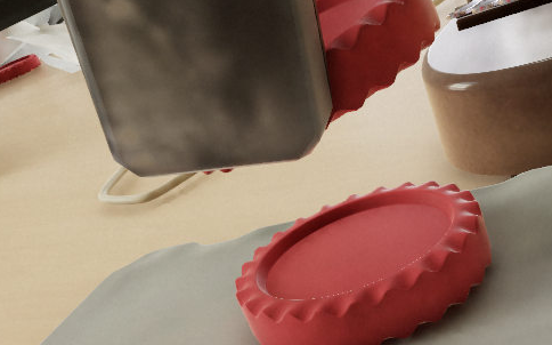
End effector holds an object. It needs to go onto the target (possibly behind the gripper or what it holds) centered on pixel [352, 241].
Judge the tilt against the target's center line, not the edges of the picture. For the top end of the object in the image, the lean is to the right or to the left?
left

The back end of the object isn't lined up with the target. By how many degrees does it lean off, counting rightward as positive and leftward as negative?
-9°

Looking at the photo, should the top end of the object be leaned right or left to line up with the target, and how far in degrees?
Right, 9°

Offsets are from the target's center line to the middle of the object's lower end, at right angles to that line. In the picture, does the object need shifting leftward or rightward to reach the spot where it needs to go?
It needs shifting leftward.
